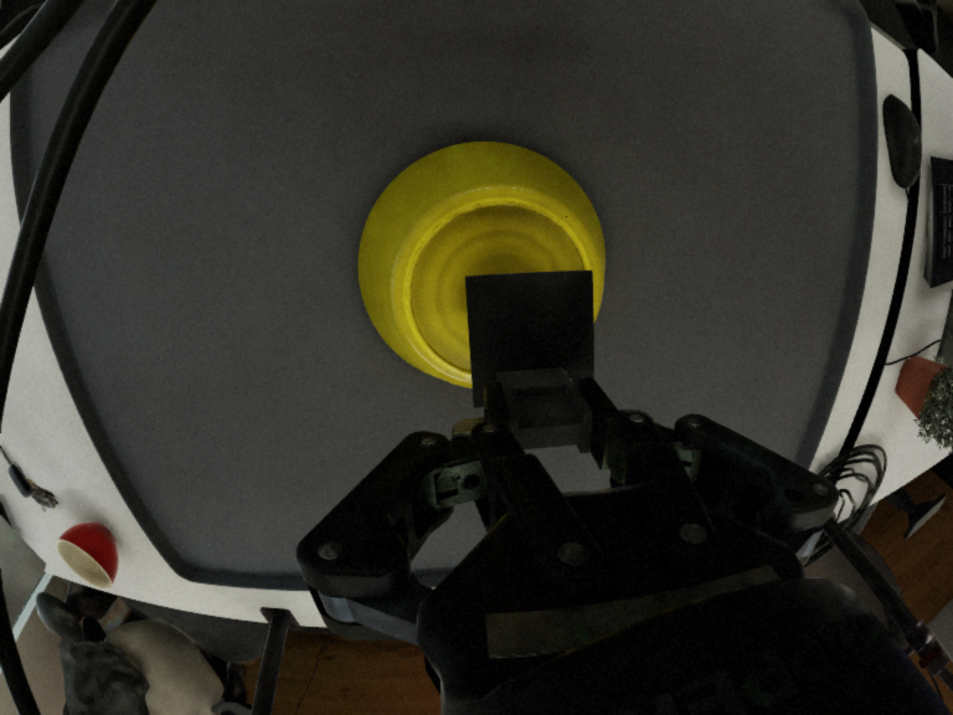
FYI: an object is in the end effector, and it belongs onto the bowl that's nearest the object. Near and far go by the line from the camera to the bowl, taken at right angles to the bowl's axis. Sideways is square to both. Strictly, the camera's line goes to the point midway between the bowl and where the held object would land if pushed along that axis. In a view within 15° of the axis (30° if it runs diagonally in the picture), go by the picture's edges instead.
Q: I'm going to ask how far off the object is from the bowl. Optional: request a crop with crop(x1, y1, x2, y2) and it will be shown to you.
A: crop(250, 0, 720, 470)
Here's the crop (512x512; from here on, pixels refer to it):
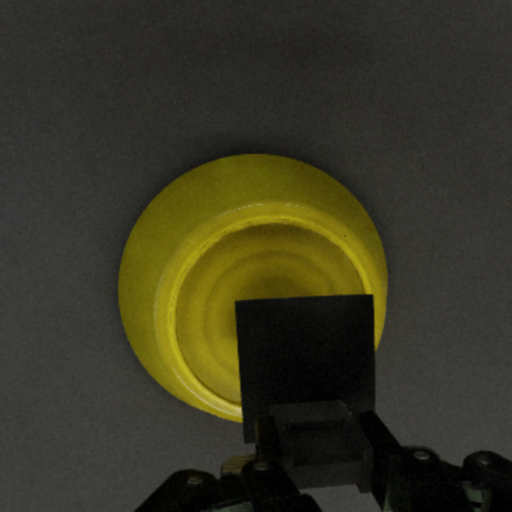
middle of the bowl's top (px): [273, 321]
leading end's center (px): [306, 367]
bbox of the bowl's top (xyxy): [155, 202, 383, 424]
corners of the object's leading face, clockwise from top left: [234, 300], [372, 293], [369, 427], [243, 436]
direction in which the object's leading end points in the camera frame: [-0.03, -0.31, 0.95]
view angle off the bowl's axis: 19 deg
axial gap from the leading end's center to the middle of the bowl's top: 43.4 mm
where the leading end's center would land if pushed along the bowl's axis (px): [288, 335]
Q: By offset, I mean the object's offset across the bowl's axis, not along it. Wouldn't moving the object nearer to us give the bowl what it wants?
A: Yes
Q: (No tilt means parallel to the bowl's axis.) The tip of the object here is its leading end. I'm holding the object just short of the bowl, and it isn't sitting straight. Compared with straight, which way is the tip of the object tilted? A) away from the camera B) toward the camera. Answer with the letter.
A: A
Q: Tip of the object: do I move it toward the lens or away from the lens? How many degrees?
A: Toward the lens, 8°
